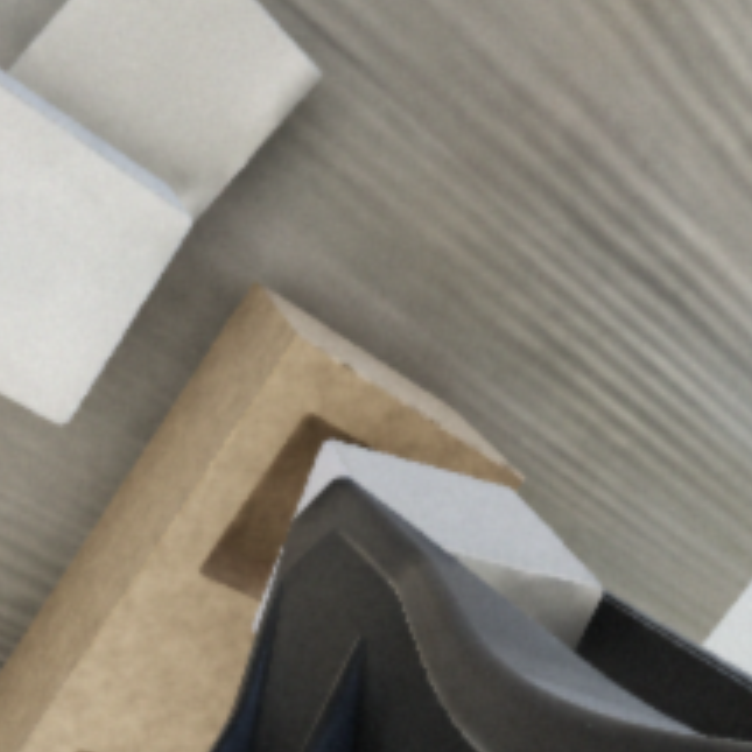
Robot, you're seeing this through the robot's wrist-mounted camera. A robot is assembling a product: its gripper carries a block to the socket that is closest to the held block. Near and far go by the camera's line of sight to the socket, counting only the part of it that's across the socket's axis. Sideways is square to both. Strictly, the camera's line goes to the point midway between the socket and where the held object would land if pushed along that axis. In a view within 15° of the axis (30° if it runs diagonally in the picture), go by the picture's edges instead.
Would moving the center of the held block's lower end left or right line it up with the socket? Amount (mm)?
Left, 4.9 mm

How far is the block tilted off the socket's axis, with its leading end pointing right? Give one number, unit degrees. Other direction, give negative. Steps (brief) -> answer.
Leading end at (384, 558)
10 mm back along its center line: (404, 593)
If it were straight, that would be at (406, 593)
The difference has a component of 1.3 px left
At about 7.71 px/mm, that's 1.3 / 7.71 = 0.2 mm
Its back end leans asin(0.2 / 10) = 1° that way, so its leading end points right
Final answer: 1

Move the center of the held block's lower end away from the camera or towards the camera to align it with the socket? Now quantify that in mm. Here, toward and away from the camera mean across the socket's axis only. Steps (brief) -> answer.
Leading end at (384, 558), socket at (331, 534)
Gap along the axis ≈ 17.9 mm
Pushed straight in, it lands at (351, 504)
Its miss has a component of 15.6 px towards the camera
Scale that way ≈ 5.62 px/mm
Offset = 15.6 / 5.62 = 2.8 mm
Final answer: Away, 2.8 mm

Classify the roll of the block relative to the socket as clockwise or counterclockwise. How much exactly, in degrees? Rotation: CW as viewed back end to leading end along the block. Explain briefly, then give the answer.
Across its leading end, its midline runs from (346, 647) to (424, 462)
Matched to the socket, that would run from (324, 640) to (446, 472)
So it's rolled about 14° counterclockwise
Final answer: Counterclockwise, 14°
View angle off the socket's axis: 30°
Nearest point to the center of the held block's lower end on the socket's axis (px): (362, 590)
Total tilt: 1°
